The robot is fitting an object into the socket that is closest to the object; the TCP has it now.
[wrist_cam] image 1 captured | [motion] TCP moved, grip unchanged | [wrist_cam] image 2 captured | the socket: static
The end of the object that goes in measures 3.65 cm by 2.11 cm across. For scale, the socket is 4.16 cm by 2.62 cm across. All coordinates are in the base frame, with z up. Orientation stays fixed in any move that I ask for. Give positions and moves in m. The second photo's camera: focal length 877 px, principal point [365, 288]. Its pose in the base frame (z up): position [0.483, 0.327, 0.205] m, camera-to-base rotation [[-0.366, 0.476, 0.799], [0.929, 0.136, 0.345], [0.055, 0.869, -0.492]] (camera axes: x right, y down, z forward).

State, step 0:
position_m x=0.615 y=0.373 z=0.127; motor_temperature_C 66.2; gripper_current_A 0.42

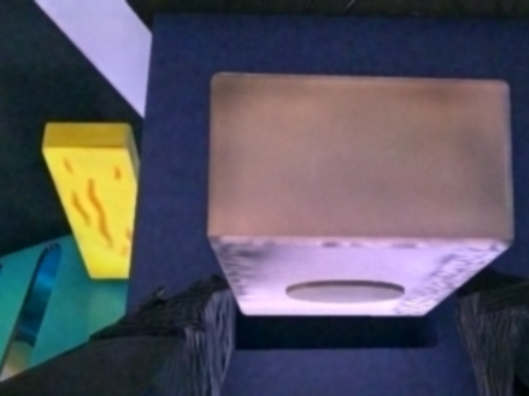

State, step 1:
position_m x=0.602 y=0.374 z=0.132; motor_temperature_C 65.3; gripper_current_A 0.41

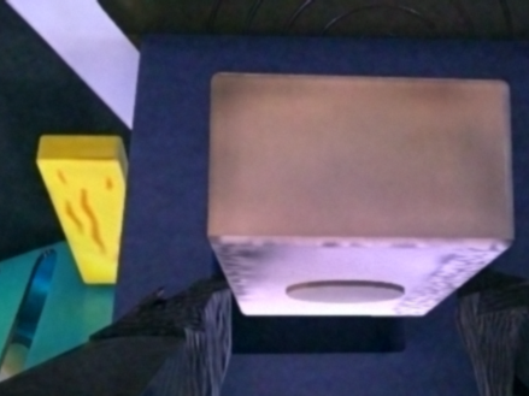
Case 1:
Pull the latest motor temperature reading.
65.3 C
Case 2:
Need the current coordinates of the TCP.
x=0.602 y=0.374 z=0.132
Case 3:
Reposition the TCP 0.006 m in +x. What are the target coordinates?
x=0.608 y=0.374 z=0.132
